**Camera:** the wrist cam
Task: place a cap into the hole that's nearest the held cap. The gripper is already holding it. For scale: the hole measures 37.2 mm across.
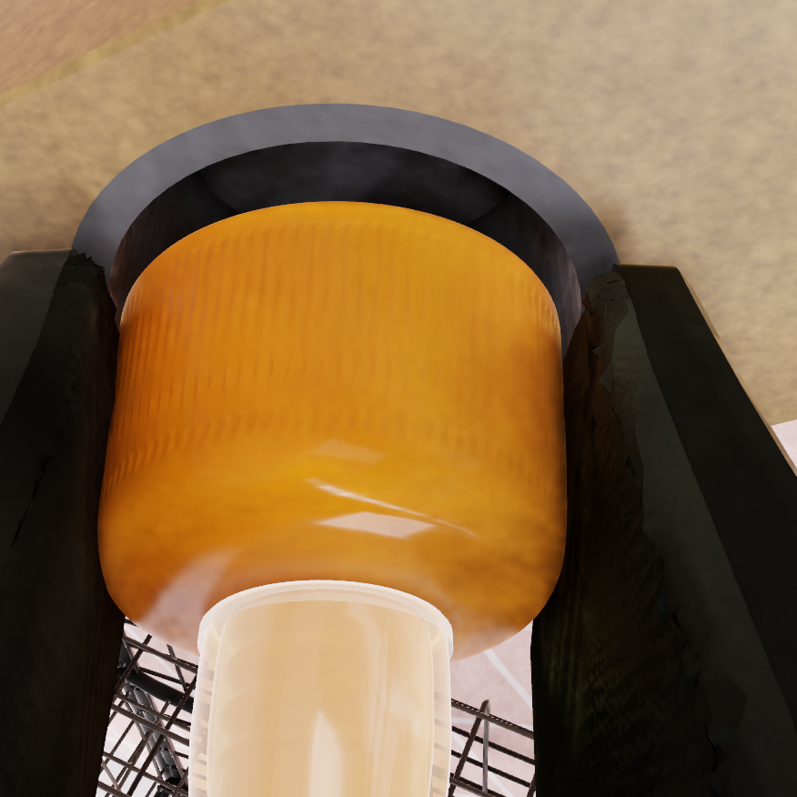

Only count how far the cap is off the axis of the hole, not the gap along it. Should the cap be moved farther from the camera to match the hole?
Yes
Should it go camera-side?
No.
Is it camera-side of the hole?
Yes.
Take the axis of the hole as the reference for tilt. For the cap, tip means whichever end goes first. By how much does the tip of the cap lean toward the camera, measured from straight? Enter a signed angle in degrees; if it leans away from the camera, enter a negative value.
3.9°
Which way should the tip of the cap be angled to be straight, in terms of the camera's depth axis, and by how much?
Away from the camera, 3.9°
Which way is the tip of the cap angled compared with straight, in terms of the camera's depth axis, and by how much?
Toward the camera, 3.9°
